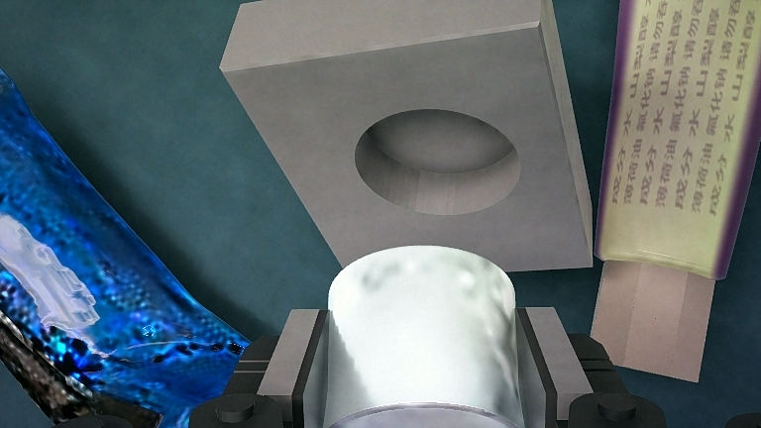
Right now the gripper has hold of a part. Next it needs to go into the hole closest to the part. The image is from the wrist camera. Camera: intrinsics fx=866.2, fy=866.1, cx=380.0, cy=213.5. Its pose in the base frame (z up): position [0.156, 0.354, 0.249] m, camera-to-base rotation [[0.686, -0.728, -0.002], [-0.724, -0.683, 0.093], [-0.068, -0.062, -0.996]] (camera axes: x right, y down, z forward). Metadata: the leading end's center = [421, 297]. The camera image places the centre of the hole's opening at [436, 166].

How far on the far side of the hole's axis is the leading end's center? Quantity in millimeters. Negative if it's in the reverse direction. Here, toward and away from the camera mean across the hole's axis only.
-6.0
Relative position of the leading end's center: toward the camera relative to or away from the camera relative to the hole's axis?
toward
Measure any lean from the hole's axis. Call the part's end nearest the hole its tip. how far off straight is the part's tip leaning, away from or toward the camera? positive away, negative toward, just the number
+2°
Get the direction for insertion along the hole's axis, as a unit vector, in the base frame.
[0.67, 0.51, -0.53]
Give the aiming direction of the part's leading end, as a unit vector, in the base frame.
[0.59, 0.59, -0.56]
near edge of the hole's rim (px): [443, 109]
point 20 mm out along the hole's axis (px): [427, 242]
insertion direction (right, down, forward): [0.13, -0.81, 0.58]
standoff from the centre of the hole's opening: 36.5 mm
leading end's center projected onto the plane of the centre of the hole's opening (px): [438, 148]
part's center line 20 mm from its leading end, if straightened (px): [409, 396]
